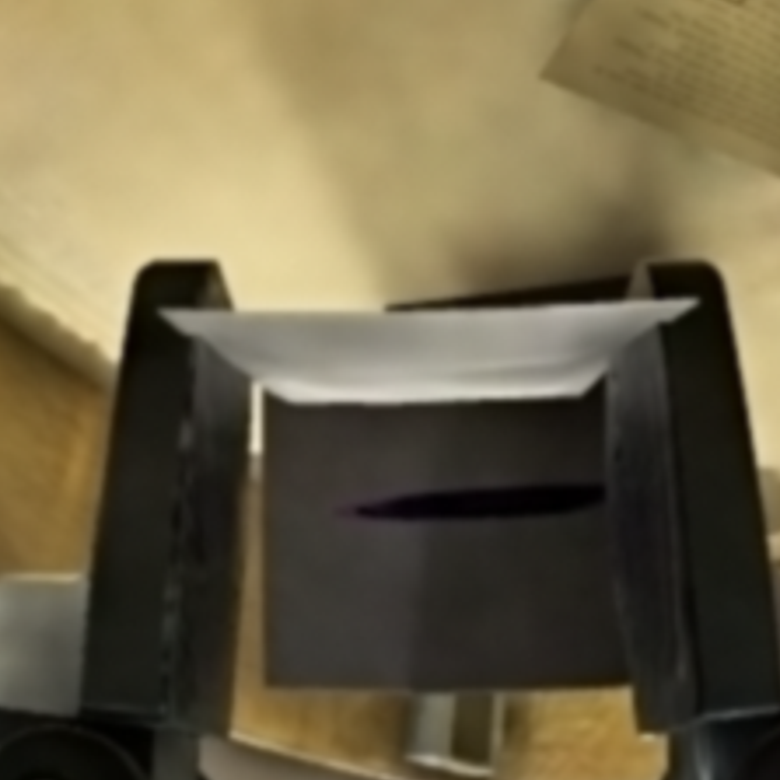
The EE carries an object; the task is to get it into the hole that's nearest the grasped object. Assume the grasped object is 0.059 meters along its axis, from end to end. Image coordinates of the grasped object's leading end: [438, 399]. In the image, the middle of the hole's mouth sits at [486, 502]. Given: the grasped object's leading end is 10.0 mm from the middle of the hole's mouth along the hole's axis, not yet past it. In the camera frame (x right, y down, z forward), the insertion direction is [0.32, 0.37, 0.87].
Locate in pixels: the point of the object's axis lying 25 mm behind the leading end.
[432, 375]
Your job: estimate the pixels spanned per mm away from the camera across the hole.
7.0
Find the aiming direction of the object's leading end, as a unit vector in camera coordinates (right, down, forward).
[0.05, 0.31, 0.95]
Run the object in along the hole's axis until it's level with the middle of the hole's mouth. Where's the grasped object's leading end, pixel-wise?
[459, 411]
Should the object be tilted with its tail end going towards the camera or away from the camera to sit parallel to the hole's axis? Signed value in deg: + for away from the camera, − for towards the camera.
16
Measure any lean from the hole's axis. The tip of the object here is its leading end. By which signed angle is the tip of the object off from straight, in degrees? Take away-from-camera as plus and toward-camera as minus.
+16°
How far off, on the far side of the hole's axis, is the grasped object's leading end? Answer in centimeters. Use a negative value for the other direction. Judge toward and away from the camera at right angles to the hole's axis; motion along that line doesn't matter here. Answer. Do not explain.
0.91
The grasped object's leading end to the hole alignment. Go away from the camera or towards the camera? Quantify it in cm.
0.91 cm towards
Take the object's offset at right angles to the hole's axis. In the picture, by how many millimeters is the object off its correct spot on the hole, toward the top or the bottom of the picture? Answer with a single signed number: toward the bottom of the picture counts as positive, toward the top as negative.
-10.3 mm
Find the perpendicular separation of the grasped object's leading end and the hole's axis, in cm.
1.37
